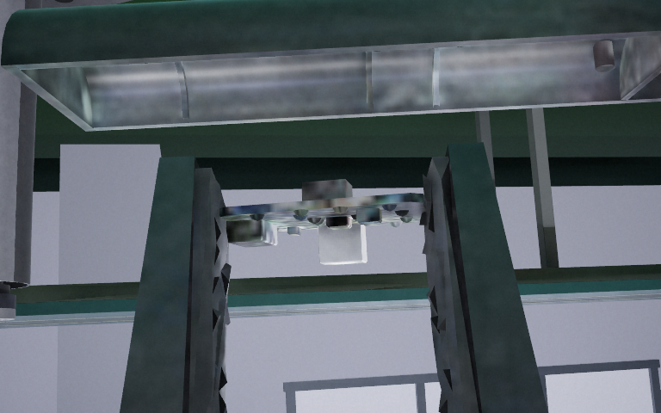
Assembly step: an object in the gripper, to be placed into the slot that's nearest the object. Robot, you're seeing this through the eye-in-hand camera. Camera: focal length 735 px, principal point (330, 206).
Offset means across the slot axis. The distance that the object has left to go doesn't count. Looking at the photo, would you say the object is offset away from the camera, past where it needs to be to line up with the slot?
No

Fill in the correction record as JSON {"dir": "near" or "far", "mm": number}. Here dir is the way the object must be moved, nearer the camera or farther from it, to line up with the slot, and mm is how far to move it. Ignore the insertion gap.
{"dir": "far", "mm": 5.4}

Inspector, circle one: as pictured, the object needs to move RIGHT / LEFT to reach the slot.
Right

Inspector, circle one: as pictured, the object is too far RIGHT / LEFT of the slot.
Left

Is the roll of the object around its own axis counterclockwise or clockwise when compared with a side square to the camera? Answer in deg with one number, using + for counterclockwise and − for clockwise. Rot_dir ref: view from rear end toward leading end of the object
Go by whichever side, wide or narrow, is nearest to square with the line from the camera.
10

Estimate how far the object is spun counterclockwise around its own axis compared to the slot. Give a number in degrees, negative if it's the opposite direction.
10

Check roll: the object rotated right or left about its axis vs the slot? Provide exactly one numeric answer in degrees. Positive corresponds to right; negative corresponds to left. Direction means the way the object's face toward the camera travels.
-10

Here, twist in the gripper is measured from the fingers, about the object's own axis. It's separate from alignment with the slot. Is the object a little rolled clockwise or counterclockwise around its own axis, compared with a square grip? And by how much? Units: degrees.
10° counterclockwise

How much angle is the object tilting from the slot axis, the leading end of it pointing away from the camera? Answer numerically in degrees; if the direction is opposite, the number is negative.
-1

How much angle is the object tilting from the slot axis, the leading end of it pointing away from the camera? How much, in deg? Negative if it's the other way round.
-1
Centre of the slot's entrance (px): (357, 86)
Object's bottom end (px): (327, 184)
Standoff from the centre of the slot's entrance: 15.4 mm
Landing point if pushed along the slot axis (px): (322, 76)
